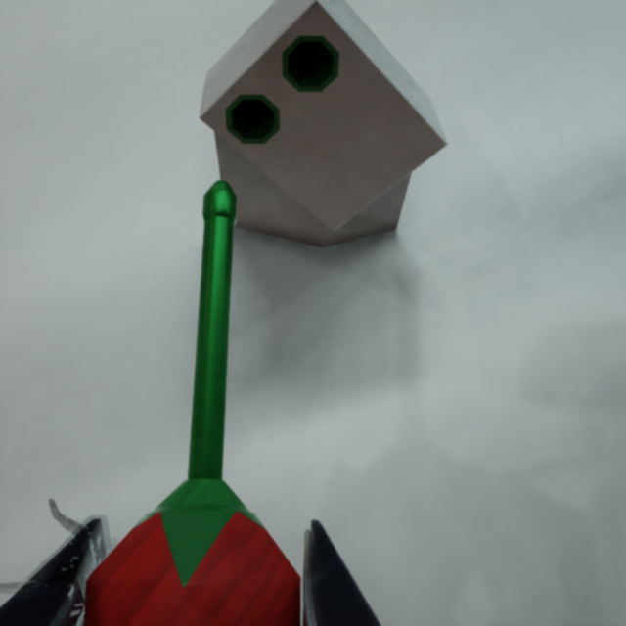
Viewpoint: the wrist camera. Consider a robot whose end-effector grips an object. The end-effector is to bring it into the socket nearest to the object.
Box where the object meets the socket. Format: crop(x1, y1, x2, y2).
crop(50, 10, 370, 330)
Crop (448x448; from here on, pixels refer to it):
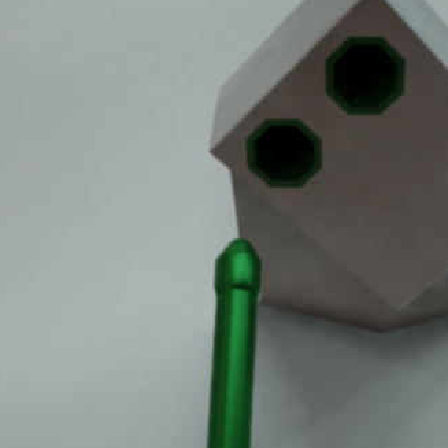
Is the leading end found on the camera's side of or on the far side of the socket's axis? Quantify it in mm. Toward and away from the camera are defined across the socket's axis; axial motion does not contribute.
camera's side, 0.4 mm
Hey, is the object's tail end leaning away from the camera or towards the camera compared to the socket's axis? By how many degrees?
away, 24°
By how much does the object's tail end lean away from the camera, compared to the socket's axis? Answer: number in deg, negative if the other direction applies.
24
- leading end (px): (240, 242)
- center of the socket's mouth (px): (284, 154)
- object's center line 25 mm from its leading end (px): (231, 413)
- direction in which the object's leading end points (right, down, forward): [-0.01, -0.93, 0.36]
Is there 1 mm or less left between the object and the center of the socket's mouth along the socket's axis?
no
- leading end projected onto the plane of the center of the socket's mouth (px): (250, 147)
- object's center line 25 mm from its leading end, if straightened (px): (227, 364)
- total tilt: 24°
